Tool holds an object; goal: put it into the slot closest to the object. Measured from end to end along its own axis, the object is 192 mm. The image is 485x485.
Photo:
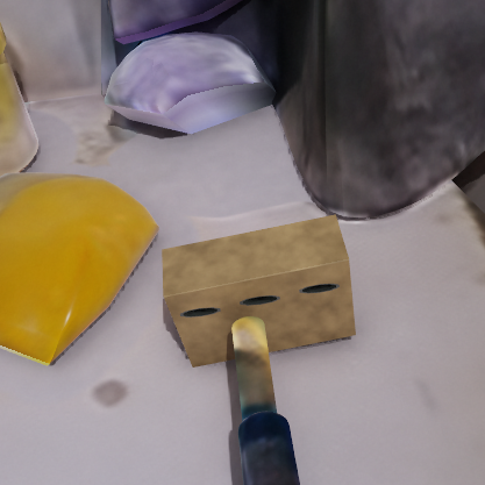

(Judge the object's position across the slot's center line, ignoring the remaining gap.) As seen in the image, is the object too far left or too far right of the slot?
Too far left
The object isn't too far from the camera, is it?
Yes, it is.
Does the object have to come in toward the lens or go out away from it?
in
